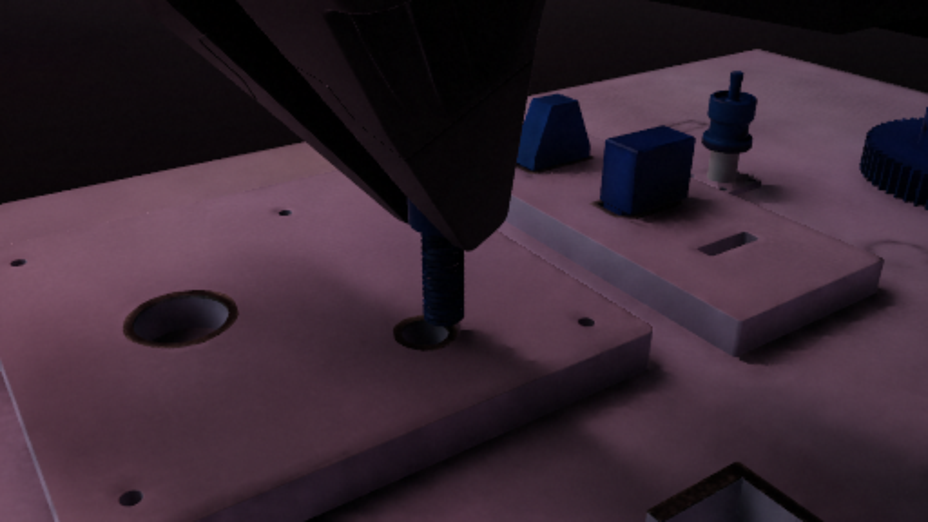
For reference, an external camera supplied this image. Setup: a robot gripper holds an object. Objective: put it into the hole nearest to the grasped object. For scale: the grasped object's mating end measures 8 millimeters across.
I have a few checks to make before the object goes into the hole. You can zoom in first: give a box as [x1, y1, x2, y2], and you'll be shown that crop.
[350, 210, 540, 400]
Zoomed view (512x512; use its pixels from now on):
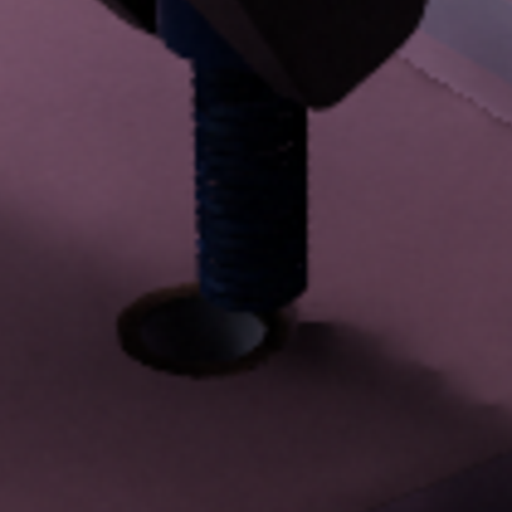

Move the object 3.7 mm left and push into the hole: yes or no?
Yes. It's already straight, so go ahead.

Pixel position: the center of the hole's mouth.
(202,328)

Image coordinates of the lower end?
(252,283)

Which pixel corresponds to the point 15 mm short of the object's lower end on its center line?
(250,98)

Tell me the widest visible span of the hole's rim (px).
128 px

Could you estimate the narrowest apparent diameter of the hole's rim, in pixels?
68 px

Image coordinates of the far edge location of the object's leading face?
(252,255)

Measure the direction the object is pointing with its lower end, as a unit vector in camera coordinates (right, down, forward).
[0.00, 0.88, 0.47]

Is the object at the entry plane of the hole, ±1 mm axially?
No

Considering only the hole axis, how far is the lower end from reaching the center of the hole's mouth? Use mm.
3.8 mm

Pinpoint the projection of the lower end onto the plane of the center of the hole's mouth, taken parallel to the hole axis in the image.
(253,329)

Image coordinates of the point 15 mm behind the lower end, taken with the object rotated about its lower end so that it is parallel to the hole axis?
(251,97)

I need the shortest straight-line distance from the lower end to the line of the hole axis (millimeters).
3.7 mm

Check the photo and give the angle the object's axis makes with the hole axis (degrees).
1°
